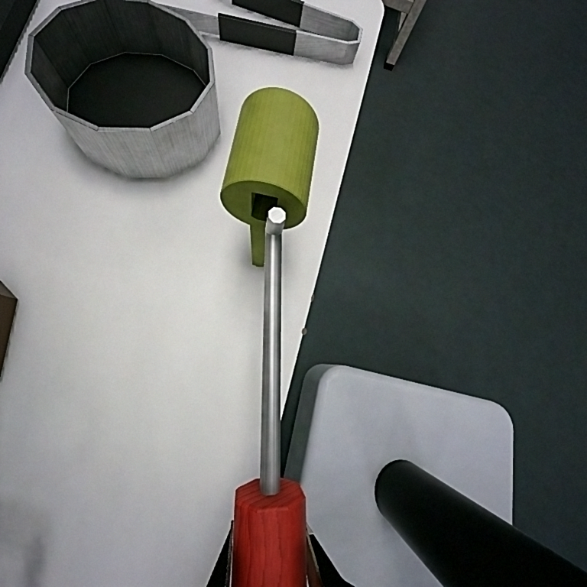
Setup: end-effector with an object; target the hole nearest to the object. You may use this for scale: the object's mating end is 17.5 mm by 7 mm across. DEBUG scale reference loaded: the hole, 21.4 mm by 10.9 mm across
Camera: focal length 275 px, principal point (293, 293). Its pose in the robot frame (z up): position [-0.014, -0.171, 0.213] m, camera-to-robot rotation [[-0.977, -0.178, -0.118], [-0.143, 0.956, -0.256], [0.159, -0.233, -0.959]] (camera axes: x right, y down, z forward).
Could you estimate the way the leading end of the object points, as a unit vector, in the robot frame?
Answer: [0.15, -0.99, 0.00]
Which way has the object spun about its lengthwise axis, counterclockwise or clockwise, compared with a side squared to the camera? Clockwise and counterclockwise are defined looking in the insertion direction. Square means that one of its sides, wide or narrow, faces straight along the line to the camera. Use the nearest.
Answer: clockwise
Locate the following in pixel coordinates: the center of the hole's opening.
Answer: (263, 208)
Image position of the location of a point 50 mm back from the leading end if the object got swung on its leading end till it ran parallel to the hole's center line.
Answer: (253, 335)
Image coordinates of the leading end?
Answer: (274, 217)
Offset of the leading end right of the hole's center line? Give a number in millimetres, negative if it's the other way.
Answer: 5.5
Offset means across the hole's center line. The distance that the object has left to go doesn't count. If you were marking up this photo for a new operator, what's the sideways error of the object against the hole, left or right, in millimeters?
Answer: Right, 5.5 mm
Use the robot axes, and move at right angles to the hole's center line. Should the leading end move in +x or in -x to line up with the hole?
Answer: +x
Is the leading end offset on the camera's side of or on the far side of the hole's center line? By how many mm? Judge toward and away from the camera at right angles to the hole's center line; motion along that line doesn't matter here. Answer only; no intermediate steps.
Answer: camera's side, 4.6 mm
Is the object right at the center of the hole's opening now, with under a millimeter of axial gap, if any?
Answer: no
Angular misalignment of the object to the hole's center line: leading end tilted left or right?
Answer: left
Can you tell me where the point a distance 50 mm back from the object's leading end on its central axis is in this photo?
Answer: (273, 336)
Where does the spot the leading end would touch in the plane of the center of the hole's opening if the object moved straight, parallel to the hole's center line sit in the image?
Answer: (277, 206)
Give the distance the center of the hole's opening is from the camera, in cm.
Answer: 12.8 cm
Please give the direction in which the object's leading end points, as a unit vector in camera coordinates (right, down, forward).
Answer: [0.00, -0.97, 0.24]
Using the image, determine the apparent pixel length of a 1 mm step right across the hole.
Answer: 2.3
